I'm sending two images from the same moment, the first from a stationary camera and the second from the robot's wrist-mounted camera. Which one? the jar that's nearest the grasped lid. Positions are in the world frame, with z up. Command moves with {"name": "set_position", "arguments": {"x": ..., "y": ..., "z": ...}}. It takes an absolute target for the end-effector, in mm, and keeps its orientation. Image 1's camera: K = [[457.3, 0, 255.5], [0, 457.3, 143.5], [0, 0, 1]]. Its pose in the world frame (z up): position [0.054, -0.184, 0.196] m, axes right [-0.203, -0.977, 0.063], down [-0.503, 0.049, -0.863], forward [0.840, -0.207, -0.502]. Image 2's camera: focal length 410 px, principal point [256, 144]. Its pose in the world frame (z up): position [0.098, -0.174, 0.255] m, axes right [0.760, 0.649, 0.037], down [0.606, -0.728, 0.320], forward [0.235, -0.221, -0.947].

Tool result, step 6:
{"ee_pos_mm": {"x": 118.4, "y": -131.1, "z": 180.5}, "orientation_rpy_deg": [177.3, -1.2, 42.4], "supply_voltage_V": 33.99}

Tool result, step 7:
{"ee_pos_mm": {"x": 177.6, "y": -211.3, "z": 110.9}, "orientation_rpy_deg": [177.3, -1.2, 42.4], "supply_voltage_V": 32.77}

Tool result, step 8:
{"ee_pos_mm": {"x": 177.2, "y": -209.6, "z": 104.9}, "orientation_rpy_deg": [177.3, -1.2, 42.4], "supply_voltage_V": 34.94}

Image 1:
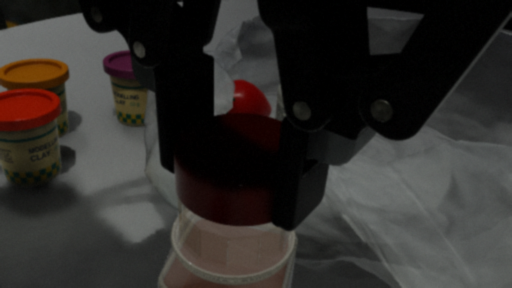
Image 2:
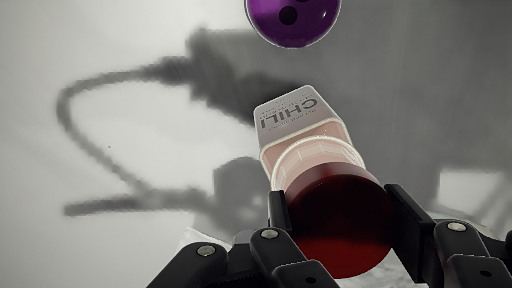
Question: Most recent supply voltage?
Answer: 34.94 V
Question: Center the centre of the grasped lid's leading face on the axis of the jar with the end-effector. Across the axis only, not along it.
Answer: {"name": "set_position", "arguments": {"x": 170.1, "y": -206.6, "z": 104.9}}
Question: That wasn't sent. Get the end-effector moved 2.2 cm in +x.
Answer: {"name": "set_position", "arguments": {"x": 199.2, "y": -209.6, "z": 104.9}}
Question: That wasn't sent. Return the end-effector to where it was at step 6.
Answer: {"name": "set_position", "arguments": {"x": 118.4, "y": -131.1, "z": 180.5}}
